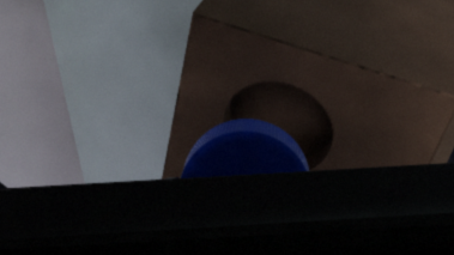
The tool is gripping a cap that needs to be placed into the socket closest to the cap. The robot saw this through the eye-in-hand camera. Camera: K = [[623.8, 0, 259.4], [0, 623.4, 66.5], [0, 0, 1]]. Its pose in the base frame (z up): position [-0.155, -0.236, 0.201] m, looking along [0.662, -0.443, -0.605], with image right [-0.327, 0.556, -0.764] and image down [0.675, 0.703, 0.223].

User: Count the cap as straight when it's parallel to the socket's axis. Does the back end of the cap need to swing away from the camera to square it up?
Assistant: Yes

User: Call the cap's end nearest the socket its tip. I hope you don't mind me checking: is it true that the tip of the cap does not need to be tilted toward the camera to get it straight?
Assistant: No
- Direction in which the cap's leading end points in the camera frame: [0.01, -0.13, 0.99]
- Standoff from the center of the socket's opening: 34.3 mm

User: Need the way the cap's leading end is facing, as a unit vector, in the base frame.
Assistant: [0.56, -0.53, -0.64]
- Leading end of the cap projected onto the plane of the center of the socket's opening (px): (276, 105)

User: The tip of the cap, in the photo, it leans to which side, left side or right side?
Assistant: left

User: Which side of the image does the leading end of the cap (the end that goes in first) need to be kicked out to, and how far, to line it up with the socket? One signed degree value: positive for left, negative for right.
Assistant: -5°
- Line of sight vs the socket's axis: 36°
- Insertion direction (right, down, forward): [0.23, -0.47, 0.85]
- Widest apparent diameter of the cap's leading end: 127 px
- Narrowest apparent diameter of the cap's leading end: 122 px
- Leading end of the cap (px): (246, 180)
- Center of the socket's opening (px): (277, 130)
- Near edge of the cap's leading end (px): (266, 121)

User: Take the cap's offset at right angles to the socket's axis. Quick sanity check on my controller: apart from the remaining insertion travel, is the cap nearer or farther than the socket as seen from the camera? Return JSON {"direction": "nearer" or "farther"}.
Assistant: {"direction": "nearer"}

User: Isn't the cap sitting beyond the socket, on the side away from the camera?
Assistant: No
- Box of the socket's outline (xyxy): [223, 81, 332, 174]

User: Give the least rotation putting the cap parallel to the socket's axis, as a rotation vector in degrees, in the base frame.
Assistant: [3, 20, -14]
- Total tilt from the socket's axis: 25°
